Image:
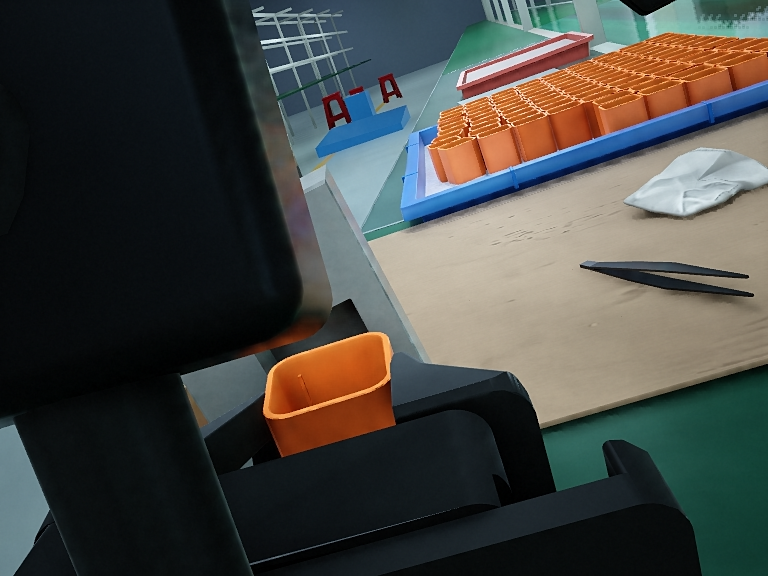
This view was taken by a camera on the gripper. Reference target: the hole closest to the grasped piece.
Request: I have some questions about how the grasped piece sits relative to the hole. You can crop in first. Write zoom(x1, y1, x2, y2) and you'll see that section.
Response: zoom(140, 250, 450, 560)
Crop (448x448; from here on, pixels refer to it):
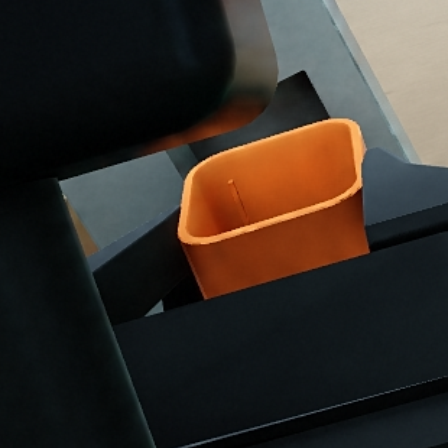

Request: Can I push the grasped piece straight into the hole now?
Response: No. Swing the grasped piece's tail end 4.7 degrees nearer to the camera, pivoting on its leading end. Turn it 9.7 degrees anticlockwise, as seen from its tail end. Move the grasped piece 5.1 mm to the left and 2.6 mm further from the camera. Then guide it straight in.

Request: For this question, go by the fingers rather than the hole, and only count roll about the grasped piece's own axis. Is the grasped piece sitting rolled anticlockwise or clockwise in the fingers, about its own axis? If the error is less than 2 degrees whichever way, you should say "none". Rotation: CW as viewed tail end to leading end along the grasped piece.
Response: none

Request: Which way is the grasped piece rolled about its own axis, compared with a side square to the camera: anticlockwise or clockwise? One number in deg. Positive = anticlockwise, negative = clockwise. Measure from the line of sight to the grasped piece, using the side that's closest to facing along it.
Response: 15.8
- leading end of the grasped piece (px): (301, 217)
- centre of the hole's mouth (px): (274, 179)
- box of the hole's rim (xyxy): [160, 69, 385, 285]
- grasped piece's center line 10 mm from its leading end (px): (302, 244)
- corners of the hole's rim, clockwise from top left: (160, 142), (303, 69), (385, 215), (246, 285)
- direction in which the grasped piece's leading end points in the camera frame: [-0.06, -0.34, 0.94]
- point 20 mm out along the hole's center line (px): (274, 218)
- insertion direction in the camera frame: [-0.06, -0.26, 0.96]
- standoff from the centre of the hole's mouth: 25.8 mm
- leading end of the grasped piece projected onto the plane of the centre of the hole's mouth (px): (299, 167)
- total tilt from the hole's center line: 4.7 degrees
